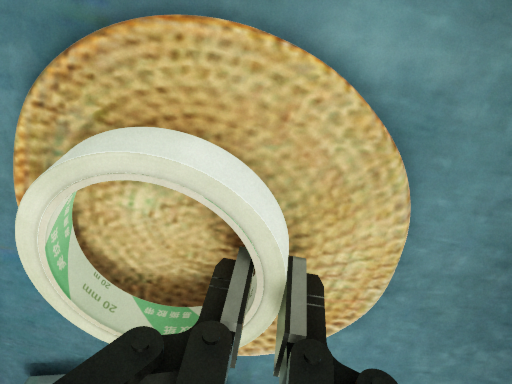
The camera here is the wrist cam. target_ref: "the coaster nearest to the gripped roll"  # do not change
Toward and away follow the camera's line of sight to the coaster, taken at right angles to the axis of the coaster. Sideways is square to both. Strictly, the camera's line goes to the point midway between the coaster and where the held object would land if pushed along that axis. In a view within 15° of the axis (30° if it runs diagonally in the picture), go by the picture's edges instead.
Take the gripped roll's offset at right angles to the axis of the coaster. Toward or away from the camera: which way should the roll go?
Toward the camera

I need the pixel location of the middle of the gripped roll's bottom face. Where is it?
(165, 239)

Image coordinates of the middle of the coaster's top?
(200, 231)

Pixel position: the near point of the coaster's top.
(292, 45)

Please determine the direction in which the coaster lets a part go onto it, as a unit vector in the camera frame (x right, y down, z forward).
[0.13, -0.52, 0.84]

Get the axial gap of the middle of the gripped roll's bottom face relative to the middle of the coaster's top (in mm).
4.3 mm

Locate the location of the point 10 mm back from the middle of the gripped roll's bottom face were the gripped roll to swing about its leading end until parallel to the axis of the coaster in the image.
(157, 255)

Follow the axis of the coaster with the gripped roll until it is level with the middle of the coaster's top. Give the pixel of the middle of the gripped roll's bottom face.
(169, 232)
